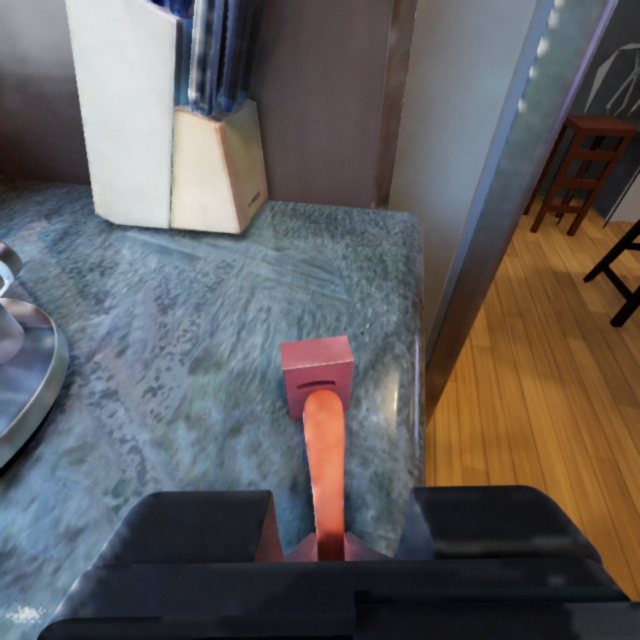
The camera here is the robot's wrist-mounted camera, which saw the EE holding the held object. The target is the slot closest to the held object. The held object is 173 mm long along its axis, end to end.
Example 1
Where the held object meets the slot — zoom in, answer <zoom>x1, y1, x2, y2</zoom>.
<zoom>220, 300, 470, 550</zoom>
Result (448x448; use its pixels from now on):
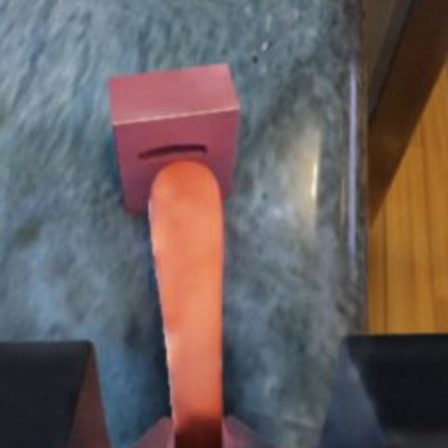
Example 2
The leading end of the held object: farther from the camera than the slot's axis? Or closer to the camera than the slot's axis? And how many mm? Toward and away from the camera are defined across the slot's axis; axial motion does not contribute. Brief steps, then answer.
Leading end at (184, 163), slot at (172, 152)
Gap along the axis ≈ 0.4 mm
Pushed straight in, it lands at (183, 162)
Its miss has a component of 12.0 px farther from the camera
Scale that way ≈ 1.78 px/mm
Offset = 12.0 / 1.78 = 6.7 mm
Answer: farther, 6.7 mm
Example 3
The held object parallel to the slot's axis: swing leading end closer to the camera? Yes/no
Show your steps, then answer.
If it were straight, the held object would be seen about 57° from end-on
It's seen about 62° from end-on
Its rear end leans 62 - 57 = 5° farther from the camera, so its leading end points closer to the camera
Answer: no
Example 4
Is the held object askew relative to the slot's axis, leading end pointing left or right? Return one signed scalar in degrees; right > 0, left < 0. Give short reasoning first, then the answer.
Leading end at (184, 163)
50 mm back along its center line: (195, 333)
If it were straight, that would be at (214, 324)
The difference has a component of 19.7 px left
At about 3.78 px/mm, that's 19.7 / 3.78 = 5.2 mm
Its rear end leans asin(5.2 / 50) = 6° that way, so its leading end points right
Answer: 6
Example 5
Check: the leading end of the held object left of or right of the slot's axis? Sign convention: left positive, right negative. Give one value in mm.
-3.2
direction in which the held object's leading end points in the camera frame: [-0.06, -0.76, 0.64]
